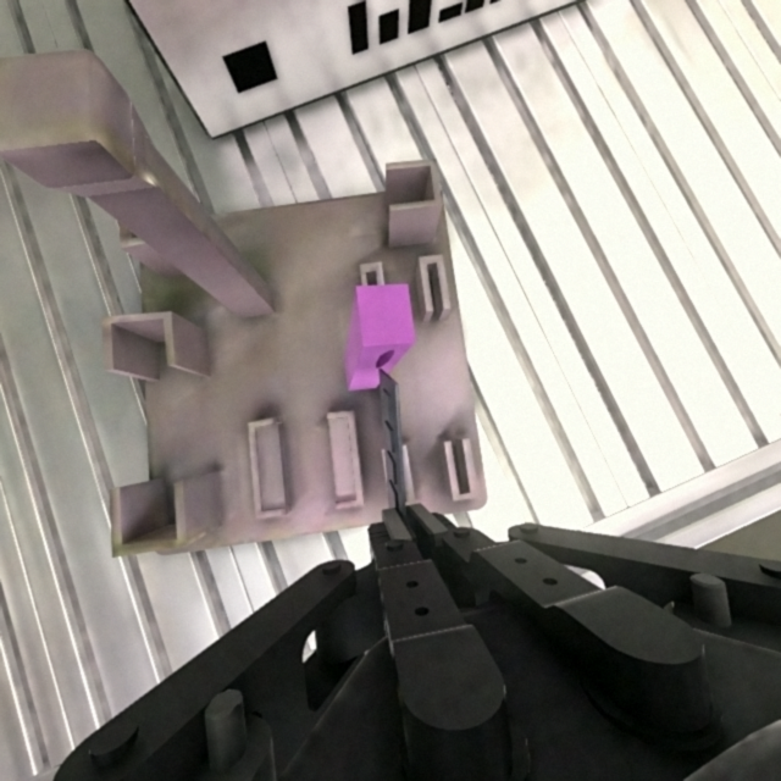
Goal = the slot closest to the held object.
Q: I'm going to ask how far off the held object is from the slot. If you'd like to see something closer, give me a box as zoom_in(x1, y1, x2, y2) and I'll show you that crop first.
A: zoom_in(220, 250, 540, 570)
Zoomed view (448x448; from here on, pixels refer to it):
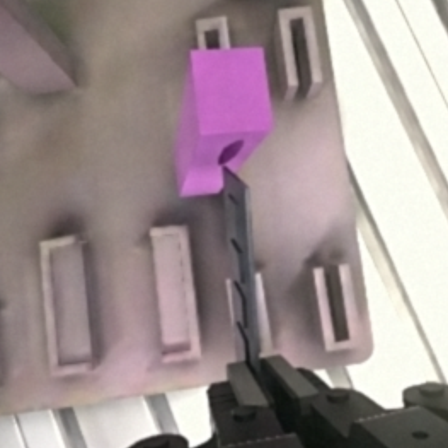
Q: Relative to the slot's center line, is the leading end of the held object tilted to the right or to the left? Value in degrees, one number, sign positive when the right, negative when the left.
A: 3
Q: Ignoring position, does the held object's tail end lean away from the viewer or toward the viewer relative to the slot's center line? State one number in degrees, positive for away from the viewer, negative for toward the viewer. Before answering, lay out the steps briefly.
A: If it were straight, the held object would be seen about 81° from end-on
It's seen about 102° from end-on
Its tail end leans 102 - 81 = 21° away from the viewer, so its leading end points toward the viewer
Answer: 21
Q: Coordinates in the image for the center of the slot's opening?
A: (229,153)
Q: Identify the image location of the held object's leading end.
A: (234,175)
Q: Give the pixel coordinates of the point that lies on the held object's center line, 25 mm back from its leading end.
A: (239,260)
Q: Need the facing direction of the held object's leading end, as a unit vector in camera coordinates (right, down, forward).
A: [-0.06, -0.96, -0.26]
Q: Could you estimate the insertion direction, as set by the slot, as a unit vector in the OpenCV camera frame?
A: [-0.12, -0.99, 0.12]
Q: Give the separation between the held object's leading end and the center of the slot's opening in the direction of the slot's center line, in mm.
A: 7.5
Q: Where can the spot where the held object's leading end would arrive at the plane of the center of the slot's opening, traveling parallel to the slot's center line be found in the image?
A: (231,148)
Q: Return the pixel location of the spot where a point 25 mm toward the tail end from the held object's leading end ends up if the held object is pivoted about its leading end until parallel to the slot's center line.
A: (245,266)
